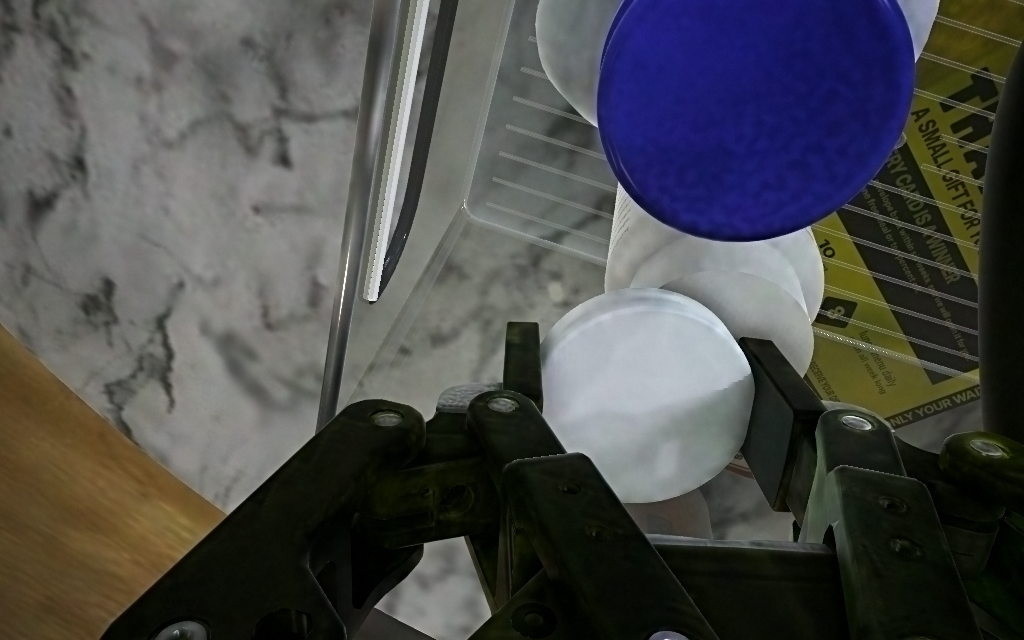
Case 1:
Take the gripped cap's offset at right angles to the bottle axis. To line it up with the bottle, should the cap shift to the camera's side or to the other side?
the camera's side
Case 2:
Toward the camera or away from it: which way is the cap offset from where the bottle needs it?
Away
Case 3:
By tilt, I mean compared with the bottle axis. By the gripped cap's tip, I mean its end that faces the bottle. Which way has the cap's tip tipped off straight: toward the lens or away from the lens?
Away from the lens, by 10°.
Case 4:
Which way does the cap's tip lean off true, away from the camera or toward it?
Away
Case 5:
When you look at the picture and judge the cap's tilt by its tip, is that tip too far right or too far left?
The tip is too far left.
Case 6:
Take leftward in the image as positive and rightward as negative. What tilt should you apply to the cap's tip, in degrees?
-11°
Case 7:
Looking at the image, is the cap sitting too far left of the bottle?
Yes
